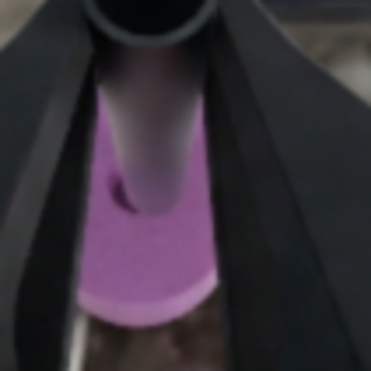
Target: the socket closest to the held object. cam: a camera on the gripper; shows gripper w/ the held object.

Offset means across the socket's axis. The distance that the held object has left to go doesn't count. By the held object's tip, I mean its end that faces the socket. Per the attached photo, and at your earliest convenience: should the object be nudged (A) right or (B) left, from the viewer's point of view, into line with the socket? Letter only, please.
B

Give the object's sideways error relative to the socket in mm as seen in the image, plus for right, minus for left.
+4.6 mm

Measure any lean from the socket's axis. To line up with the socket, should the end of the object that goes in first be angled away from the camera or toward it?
toward

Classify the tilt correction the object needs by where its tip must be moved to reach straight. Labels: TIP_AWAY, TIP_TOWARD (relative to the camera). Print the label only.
TIP_TOWARD

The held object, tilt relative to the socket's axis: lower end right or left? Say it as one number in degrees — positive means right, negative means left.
0

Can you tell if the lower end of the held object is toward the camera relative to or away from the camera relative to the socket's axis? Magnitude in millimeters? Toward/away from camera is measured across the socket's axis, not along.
toward, 13.0 mm

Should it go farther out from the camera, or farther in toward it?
Farther out from the camera, 13.0 mm.
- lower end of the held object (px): (154,182)
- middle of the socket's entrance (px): (139,177)
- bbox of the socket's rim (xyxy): [106, 144, 172, 213]
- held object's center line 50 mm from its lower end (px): (153,143)
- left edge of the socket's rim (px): (106,179)
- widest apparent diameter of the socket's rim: 69 px
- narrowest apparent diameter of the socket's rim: 65 px

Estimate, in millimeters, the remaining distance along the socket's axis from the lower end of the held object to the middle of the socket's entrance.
Unclear at this size: roughly 26 to 53 mm. A closer look would settle it.
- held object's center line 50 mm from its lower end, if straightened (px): (153,107)
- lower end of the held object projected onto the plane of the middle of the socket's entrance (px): (154,219)
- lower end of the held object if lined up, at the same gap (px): (137,137)
